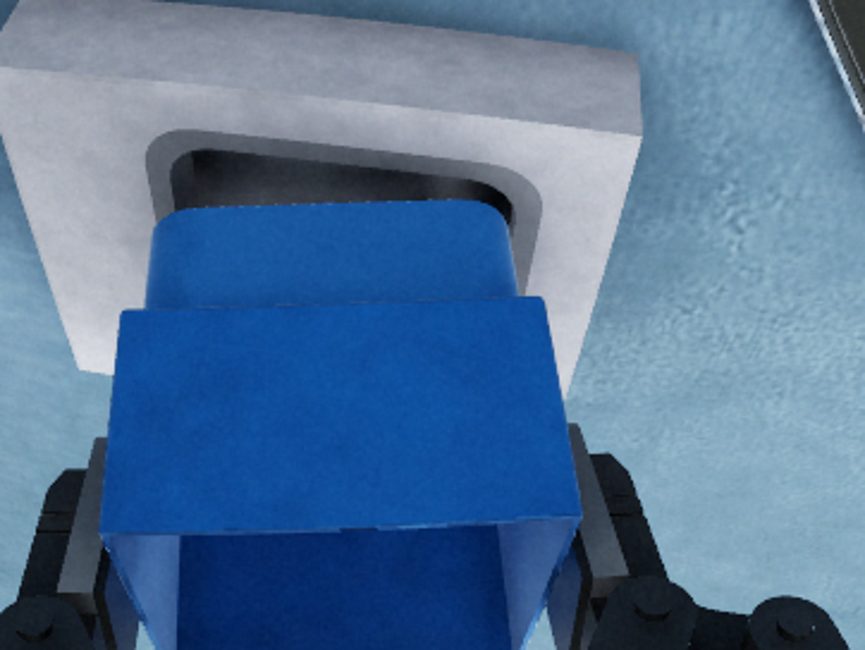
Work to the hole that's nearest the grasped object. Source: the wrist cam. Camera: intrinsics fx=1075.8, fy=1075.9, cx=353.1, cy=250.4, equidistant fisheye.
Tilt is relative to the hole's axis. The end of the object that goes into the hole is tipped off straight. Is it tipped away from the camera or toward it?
away
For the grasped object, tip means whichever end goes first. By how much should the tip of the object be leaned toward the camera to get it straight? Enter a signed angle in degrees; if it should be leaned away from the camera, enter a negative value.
2°
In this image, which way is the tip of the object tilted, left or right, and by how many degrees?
Left, 11 degrees
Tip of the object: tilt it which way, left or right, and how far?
11° to the right
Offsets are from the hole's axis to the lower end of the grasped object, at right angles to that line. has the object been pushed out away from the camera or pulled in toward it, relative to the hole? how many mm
pulled in toward the camera, 2.8 mm
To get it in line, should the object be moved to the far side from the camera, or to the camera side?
To the far side from the camera, 2.8 mm.
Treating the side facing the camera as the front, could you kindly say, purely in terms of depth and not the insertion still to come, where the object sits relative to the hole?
In front of it
